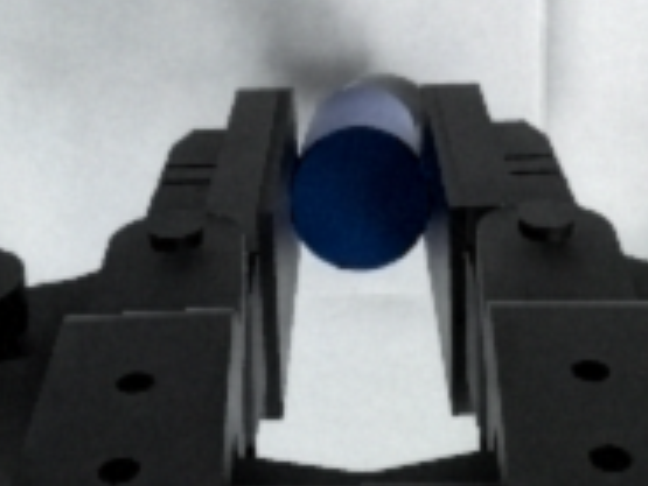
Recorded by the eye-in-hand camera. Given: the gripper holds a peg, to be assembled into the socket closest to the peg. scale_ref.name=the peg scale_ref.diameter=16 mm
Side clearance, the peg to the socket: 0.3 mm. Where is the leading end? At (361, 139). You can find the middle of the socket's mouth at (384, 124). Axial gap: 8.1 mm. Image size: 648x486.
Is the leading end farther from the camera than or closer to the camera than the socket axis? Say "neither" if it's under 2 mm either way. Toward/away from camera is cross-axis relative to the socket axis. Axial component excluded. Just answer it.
neither

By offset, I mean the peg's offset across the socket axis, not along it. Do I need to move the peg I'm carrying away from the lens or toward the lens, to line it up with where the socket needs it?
I need to move it away from the lens.

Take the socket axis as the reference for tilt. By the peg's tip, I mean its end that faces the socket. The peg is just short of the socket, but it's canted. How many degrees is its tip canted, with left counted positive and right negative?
+2°

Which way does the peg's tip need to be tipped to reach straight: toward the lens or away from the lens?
Toward the lens, by 22°.

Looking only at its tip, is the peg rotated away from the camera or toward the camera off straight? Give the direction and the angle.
Away from the camera, 22°

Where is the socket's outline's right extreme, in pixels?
(438, 135)

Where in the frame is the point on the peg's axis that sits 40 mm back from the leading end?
(360, 185)

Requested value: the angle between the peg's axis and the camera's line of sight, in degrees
8°

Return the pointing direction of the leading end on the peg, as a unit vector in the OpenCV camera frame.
[0.01, 0.03, 1.00]

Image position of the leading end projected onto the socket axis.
(379, 150)

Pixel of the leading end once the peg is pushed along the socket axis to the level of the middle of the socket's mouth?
(367, 114)

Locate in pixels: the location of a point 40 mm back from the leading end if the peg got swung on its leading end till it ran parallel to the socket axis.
(325, 303)
